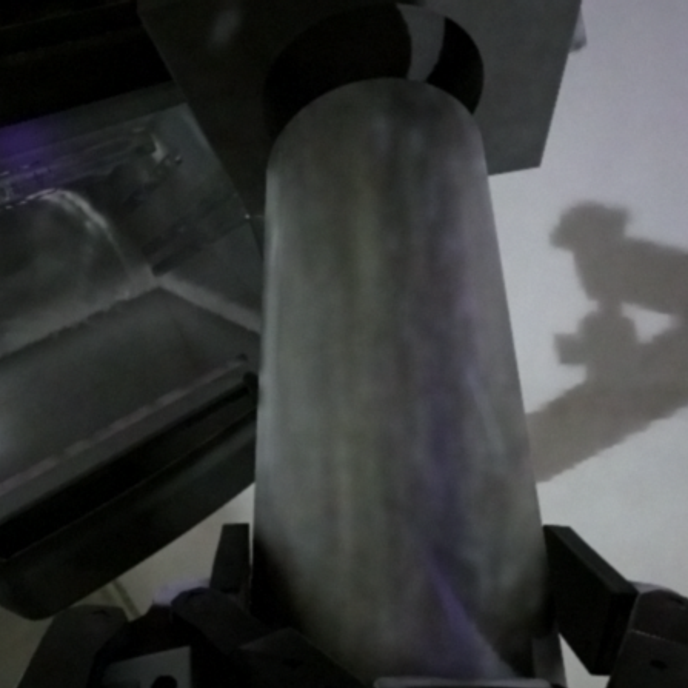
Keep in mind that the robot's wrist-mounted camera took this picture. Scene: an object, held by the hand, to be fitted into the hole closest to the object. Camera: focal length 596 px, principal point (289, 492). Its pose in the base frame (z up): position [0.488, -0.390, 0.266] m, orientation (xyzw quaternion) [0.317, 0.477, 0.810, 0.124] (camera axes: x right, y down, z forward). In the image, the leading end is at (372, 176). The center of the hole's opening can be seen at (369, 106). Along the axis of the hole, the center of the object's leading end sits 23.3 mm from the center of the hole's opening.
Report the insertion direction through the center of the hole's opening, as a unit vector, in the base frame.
[0.00, 0.58, -0.81]
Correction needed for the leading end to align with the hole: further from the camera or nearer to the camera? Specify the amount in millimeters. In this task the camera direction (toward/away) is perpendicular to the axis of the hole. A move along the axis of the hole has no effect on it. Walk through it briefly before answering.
Leading end at (372, 176), hole at (369, 106)
Gap along the axis ≈ 23.3 mm
Pushed straight in, it lands at (369, 112)
Its miss has a component of 6.5 px further from the camera
Scale that way ≈ 2.23 px/mm
Offset = 6.5 / 2.23 = 2.9 mm
=> nearer, 2.9 mm
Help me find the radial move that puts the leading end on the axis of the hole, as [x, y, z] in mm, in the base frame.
[-1.6, -2.0, -1.4]
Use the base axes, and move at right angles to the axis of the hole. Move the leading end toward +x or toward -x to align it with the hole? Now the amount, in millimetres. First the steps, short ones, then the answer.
Move to the right ≈ 0.2 mm, along [-0.87, 0.41, 0.29]
Move further from the camera ≈ -2.9 mm, along [0.50, 0.70, 0.51]
x: 0.2 × -0.87 + -2.9 × 0.5 = -1.6 mm
=> -x, 1.6 mm
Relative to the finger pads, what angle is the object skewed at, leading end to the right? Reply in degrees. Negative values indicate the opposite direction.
-1
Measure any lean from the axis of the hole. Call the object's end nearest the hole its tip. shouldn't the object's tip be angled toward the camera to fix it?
yes
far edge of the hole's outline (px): (373, 175)
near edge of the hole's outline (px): (364, 5)
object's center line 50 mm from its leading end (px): (379, 306)
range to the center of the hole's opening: 23.8 cm
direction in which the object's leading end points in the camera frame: [0.00, -0.96, 0.29]
